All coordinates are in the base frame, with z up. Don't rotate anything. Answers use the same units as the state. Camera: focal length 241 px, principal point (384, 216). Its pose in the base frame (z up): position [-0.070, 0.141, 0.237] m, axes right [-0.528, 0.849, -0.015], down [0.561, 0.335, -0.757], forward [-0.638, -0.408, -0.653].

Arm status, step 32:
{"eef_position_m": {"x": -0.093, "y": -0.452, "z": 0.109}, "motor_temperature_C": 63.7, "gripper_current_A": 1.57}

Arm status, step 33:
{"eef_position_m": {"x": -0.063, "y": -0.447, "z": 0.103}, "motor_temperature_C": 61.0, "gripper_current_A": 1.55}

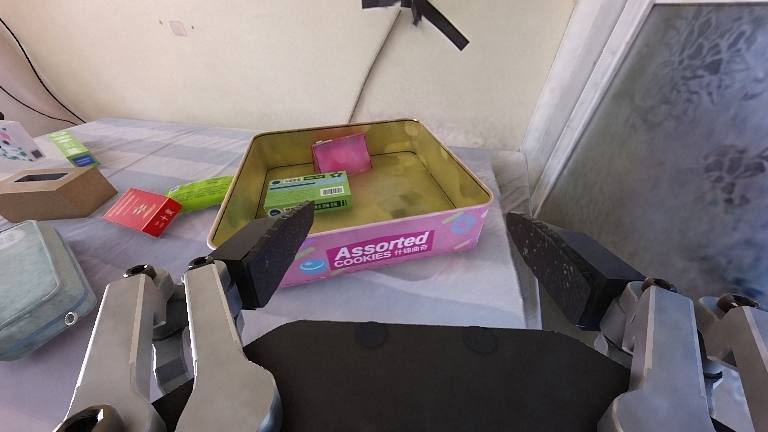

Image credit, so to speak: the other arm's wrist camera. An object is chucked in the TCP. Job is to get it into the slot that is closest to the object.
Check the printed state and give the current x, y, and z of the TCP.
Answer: {"x": -0.063, "y": -0.447, "z": 0.103}
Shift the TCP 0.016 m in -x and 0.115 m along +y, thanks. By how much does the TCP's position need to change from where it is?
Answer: {"x": -0.016, "y": 0.115, "z": 0.000}
